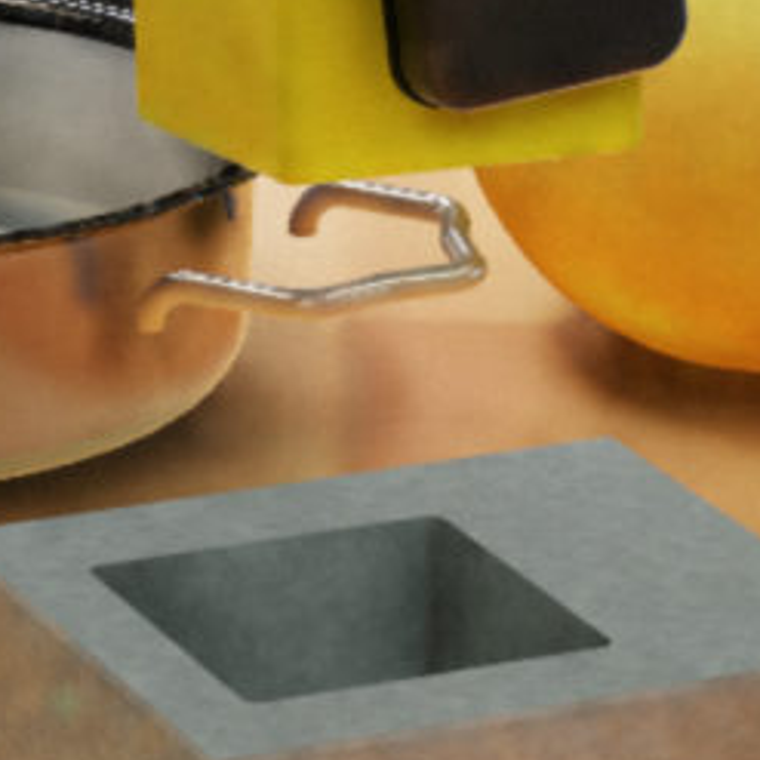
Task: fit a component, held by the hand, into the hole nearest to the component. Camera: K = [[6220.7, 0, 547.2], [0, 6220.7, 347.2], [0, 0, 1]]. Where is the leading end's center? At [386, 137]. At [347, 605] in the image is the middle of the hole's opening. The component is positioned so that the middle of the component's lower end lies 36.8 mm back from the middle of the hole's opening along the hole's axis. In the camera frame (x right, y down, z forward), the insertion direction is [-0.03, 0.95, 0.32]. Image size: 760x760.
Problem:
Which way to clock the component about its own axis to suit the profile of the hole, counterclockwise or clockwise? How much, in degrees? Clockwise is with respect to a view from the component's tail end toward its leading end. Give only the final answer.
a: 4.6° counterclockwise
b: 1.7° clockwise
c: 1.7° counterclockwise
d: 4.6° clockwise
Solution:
c

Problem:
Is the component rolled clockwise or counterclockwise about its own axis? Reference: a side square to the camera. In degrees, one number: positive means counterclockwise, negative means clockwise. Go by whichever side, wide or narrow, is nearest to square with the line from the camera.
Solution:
23.8

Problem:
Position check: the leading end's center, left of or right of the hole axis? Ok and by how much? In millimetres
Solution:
right, 2.3 mm

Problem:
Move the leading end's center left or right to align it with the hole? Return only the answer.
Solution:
left

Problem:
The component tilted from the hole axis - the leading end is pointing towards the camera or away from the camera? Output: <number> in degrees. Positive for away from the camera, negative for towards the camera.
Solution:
-5.9

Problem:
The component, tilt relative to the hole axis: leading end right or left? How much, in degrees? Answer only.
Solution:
right, 2.3°

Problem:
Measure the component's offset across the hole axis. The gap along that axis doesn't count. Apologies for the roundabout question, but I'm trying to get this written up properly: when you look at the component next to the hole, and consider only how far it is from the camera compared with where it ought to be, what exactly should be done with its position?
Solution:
Move it closer to the camera

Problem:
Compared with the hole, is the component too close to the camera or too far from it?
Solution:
Too far

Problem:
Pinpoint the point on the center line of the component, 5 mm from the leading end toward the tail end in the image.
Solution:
[385, 71]

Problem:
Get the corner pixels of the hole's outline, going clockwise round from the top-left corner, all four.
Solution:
[84, 567], [438, 514], [617, 644], [248, 705]

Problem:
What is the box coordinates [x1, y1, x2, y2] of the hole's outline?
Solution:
[84, 514, 617, 705]

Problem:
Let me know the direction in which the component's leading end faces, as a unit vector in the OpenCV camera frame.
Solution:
[0.01, 0.97, 0.22]

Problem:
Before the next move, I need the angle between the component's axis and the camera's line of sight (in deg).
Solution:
79.0°

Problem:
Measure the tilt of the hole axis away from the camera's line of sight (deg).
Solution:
68.7°

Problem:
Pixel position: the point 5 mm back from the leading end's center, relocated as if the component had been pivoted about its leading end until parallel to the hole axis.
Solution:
[388, 73]

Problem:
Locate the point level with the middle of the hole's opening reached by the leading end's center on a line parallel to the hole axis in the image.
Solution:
[377, 596]

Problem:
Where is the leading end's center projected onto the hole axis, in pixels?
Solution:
[356, 145]
